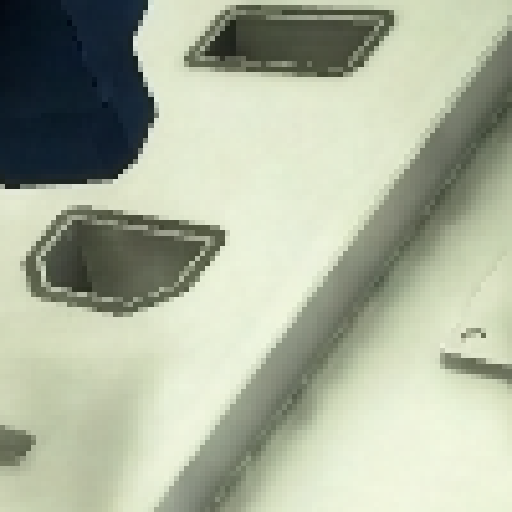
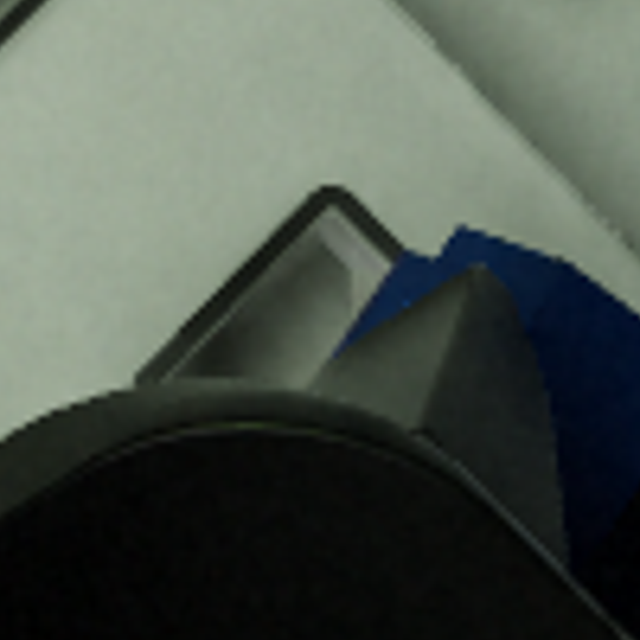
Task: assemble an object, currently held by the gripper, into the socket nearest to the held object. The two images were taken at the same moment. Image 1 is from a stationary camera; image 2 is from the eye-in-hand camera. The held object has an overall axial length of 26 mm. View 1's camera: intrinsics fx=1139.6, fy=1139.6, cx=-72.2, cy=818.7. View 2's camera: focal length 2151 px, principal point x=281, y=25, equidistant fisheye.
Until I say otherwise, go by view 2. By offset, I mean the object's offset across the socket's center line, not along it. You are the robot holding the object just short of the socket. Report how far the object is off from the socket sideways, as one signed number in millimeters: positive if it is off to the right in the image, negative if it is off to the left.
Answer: +2.5 mm

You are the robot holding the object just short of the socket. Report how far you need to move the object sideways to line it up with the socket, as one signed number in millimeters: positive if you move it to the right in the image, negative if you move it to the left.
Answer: -2.5 mm

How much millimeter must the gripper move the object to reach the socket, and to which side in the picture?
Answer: 2.5 mm to the left

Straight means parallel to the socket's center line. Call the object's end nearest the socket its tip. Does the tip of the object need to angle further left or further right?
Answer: Further right

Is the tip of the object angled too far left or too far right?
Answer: Too far left

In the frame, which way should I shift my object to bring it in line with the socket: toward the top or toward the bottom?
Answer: top

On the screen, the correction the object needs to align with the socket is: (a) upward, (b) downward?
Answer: (a) upward

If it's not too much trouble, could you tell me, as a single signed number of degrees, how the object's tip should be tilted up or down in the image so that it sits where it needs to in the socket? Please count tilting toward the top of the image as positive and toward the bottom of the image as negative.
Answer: -8°

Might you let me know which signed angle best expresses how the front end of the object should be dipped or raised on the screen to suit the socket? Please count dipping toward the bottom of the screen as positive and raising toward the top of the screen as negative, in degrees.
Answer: +8°

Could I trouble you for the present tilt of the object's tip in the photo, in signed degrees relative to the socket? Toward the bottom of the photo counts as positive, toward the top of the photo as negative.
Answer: -8°
